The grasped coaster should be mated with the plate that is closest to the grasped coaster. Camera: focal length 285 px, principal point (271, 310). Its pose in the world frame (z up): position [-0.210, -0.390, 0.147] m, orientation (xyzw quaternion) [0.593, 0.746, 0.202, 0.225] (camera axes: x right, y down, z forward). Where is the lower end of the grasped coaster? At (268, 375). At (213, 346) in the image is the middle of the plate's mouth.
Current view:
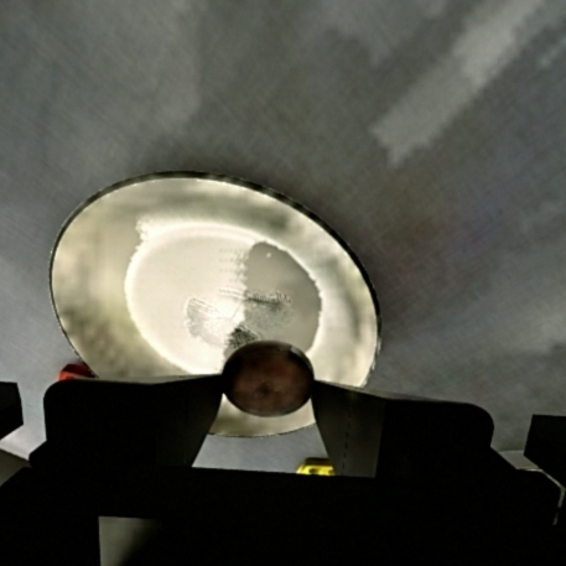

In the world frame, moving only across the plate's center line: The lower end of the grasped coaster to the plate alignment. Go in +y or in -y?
-y

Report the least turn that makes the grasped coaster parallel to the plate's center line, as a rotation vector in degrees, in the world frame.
[3, 8, 0]

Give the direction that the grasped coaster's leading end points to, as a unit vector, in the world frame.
[0.14, -0.05, -0.99]

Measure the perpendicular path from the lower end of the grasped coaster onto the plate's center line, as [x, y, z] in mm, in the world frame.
[2.2, -32.5, 0.0]

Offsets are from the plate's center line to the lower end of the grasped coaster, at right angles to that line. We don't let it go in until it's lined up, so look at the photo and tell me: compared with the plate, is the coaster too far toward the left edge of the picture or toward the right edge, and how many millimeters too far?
Toward the right edge, 32.4 mm

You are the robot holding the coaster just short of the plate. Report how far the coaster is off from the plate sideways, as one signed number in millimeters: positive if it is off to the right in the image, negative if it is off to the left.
+32.4 mm

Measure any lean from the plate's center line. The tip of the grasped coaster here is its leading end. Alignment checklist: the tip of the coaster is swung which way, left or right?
left

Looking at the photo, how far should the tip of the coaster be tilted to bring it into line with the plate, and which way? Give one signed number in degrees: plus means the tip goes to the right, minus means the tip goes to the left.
2°

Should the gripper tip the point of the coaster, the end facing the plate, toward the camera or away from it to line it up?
Toward the camera

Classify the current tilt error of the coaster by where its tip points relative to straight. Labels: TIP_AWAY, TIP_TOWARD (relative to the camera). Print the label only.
TIP_AWAY

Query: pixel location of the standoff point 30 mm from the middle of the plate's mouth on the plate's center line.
(196, 389)

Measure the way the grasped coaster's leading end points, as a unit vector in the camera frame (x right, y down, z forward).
[0.02, -0.46, 0.89]

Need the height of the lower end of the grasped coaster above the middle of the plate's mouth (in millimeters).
14.2 mm

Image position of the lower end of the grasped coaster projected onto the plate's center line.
(205, 365)

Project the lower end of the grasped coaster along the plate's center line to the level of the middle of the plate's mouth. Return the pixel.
(270, 356)
